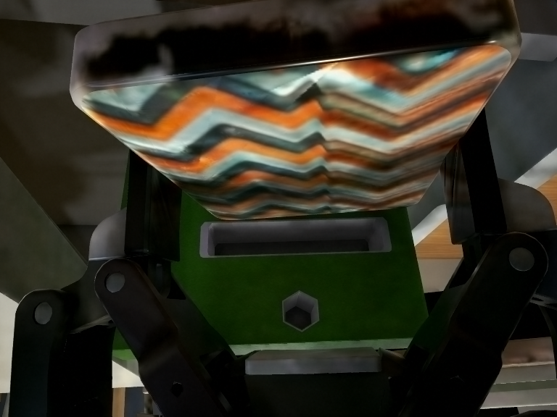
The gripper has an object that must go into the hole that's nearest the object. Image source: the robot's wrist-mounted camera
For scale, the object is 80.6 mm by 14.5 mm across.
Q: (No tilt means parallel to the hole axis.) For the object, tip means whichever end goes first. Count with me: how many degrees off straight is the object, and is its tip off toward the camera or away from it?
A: 14 degrees, away from the camera.

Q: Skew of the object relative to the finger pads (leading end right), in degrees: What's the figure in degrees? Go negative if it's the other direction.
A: 0

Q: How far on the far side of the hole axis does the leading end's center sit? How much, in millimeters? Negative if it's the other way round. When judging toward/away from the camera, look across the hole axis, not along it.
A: 5

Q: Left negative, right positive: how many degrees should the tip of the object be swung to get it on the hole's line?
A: -7°

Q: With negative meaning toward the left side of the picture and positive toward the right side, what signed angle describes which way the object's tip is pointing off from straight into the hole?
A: +7°

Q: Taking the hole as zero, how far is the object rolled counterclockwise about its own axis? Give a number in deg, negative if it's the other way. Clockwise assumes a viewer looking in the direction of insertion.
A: -1

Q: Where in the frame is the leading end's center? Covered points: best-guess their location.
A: (313, 198)

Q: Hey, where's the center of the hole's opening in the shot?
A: (295, 236)

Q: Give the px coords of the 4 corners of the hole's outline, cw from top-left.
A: (208, 223), (379, 218), (384, 250), (207, 256)

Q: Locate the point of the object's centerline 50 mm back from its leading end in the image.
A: (303, 152)

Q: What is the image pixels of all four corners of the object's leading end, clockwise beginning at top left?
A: (225, 188), (405, 174), (409, 208), (225, 221)

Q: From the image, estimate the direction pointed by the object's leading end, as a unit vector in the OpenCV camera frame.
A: [0.14, 0.25, 0.96]

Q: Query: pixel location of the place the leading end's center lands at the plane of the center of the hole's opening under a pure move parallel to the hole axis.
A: (307, 228)
